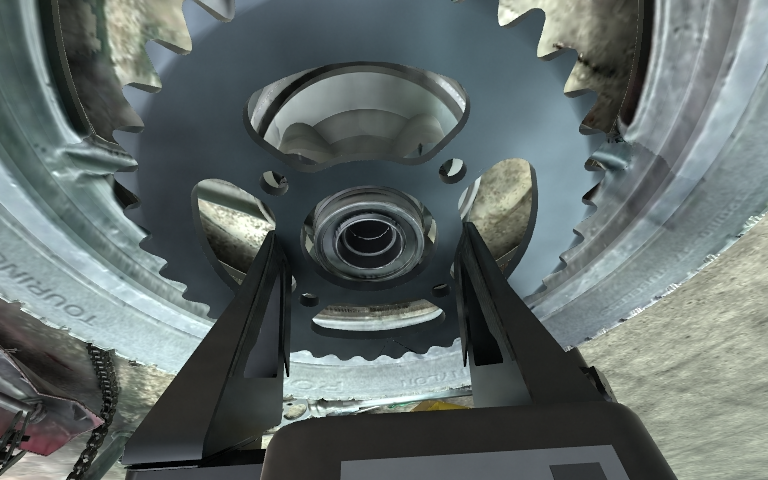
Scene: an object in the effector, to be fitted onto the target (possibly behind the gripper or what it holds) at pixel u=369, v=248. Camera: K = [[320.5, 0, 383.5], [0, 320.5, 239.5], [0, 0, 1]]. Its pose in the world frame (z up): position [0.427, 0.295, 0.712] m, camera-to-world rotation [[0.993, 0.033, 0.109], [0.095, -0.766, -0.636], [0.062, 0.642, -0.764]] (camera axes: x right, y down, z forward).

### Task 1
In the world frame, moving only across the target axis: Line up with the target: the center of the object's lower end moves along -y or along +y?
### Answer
-y
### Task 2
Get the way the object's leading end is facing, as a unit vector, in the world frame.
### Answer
[0.01, -0.01, -1.00]
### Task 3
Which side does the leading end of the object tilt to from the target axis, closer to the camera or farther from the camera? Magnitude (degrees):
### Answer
1° farther
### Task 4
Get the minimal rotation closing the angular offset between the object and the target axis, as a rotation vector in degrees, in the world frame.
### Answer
[0, 1, 0]
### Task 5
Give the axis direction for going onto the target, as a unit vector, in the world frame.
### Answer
[0.00, 0.00, -1.00]
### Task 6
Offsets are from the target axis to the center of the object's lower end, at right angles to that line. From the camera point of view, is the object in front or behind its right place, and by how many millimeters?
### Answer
In front, 14 mm
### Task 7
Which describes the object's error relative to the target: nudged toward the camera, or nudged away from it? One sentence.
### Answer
It's nudged toward the camera.
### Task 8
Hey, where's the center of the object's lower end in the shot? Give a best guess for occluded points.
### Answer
[370, 236]
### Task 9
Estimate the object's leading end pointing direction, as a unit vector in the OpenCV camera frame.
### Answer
[-0.05, -0.64, 0.77]
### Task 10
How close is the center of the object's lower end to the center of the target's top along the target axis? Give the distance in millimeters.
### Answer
9 mm
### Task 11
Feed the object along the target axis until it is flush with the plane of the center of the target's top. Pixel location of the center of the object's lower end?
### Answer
[369, 225]
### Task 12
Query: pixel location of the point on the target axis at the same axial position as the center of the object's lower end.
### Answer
[370, 260]
